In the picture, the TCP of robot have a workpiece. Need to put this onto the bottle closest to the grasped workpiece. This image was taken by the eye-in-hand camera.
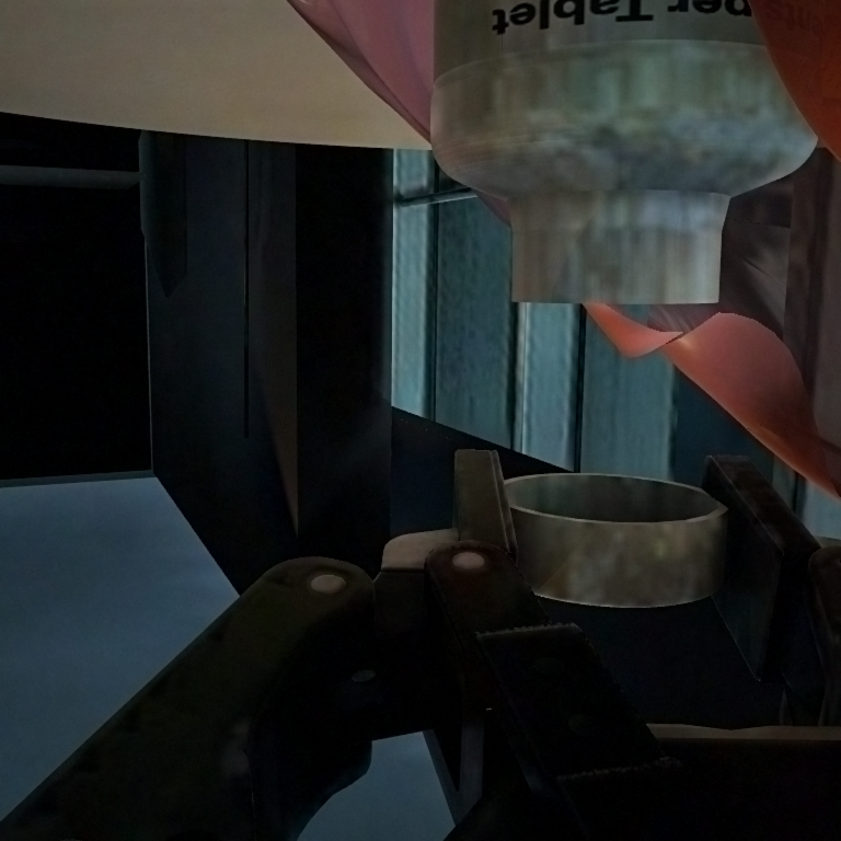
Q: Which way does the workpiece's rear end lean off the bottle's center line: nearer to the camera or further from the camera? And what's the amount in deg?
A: Nearer, 1°
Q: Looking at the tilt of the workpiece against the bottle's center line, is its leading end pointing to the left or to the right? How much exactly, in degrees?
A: Right, 1°
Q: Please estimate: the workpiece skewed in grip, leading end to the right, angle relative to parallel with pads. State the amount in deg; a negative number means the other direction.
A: 0
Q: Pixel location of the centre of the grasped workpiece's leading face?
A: (606, 495)
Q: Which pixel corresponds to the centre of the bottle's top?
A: (613, 301)
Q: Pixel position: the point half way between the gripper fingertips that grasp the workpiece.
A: (594, 502)
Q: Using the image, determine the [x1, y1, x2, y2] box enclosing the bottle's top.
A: [513, 299, 717, 304]
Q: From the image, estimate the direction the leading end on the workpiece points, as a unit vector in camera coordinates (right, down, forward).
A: [0.02, -0.99, -0.14]
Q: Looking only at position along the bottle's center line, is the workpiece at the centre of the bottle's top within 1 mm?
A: No
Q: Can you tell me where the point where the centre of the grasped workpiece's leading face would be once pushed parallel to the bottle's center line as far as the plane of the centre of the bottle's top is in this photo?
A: (611, 300)
